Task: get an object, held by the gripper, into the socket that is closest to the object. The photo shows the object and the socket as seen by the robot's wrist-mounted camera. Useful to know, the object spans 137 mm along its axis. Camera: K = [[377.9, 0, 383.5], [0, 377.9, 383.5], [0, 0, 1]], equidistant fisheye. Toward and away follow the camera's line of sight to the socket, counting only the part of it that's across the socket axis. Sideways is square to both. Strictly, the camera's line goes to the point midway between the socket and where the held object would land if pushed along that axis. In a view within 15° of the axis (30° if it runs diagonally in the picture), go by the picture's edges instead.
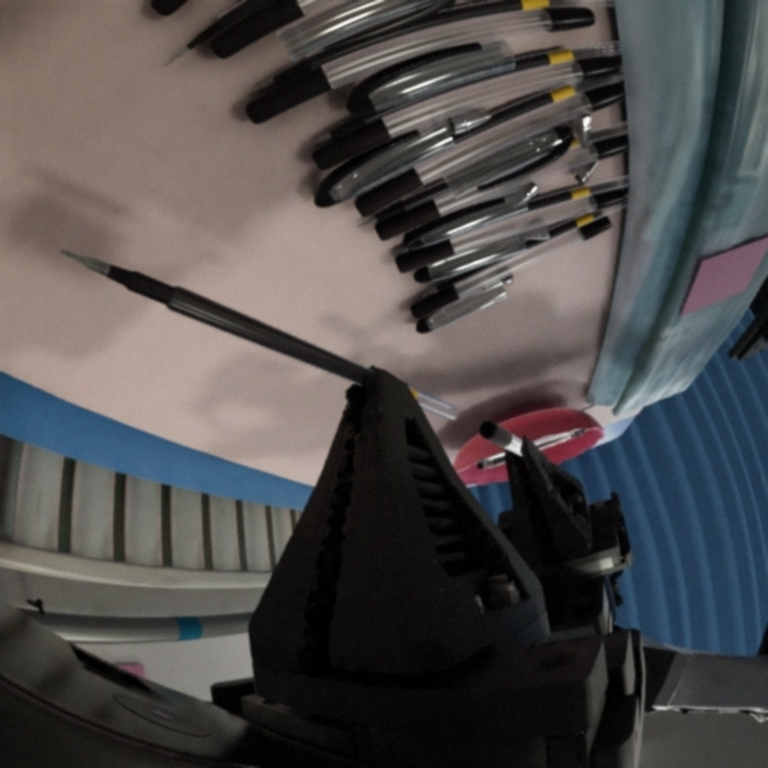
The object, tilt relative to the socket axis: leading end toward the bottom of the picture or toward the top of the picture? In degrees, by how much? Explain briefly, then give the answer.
Leading end at [452, 413]
50 mm back along its center line: [376, 381]
If it were straight, that would be at [377, 368]
The difference has a component of 11.4 px toward the bottom of the picture
At about 3.4 px/mm, that's 11.4 / 3.4 = 3.4 mm
Its rear end leans asin(3.4 / 50) = 4° that way, so its leading end points toward the top of the picture
So: Up, 4°

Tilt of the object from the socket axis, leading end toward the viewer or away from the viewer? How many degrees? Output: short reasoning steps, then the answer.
If it were straight, the object would be seen about 31° from end-on
It's seen about 28° from end-on
Its rear end leans 31 - 28 = 3° toward the viewer, so its leading end points away from the viewer
So: Away, 3°
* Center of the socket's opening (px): [487, 429]
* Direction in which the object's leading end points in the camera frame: [0.59, 0.25, 0.77]
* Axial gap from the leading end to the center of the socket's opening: 35.6 mm
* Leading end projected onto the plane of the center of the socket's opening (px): [485, 432]
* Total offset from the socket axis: 1.9 mm
